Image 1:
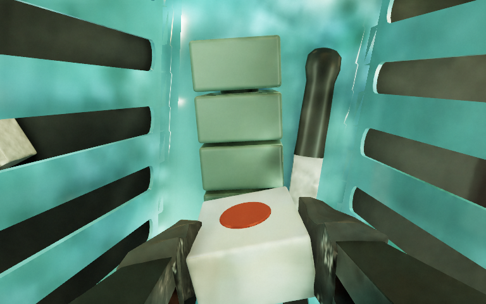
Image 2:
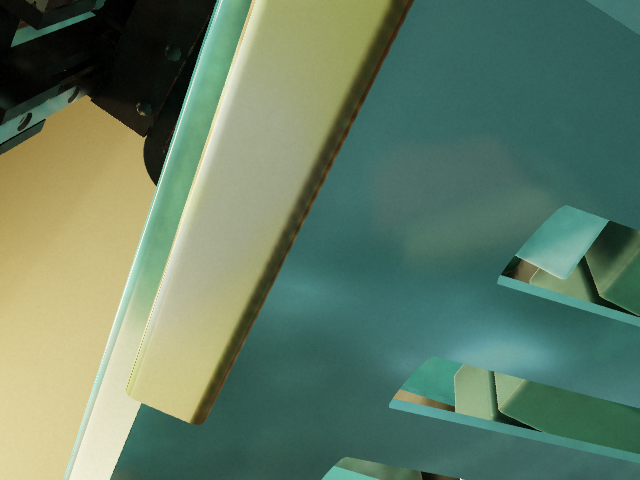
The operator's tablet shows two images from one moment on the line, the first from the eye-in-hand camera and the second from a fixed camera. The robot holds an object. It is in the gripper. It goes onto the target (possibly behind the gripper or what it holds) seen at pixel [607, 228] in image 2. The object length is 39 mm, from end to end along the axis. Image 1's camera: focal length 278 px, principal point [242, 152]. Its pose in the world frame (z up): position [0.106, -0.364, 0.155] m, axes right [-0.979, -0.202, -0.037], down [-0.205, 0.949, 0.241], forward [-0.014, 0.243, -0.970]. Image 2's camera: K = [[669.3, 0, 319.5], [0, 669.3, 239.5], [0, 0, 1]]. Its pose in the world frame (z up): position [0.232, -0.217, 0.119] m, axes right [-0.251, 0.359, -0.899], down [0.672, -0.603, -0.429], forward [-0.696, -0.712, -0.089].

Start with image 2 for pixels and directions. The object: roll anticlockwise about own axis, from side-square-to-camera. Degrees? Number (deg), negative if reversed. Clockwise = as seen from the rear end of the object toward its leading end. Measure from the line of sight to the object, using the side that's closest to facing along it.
-11
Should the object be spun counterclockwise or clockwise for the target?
Clockwise
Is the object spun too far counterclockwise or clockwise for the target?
Counterclockwise
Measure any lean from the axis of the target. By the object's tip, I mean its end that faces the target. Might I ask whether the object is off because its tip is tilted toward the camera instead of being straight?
Yes
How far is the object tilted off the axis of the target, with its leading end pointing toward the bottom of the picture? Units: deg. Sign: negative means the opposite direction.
1
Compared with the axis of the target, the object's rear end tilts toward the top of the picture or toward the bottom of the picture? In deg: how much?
up, 1°
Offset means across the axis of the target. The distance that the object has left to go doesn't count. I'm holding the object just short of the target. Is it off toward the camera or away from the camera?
It's off away from the camera.
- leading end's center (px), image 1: [248, 215]
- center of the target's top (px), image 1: [244, 214]
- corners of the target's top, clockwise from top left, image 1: [202, 195], [284, 191], [285, 233], [206, 235]
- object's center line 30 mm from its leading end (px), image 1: [252, 259]
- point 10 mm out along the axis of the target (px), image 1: [243, 225]
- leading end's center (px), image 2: [575, 221]
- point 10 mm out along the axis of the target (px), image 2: [572, 210]
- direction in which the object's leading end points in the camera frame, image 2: [0.89, 0.45, 0.04]
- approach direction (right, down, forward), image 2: [0.90, 0.43, 0.09]
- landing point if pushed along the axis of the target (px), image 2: [598, 232]
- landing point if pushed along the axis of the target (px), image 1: [248, 208]
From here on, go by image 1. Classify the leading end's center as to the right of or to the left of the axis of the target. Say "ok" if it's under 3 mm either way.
ok
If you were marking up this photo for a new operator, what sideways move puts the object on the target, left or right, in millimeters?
Left, 2 mm
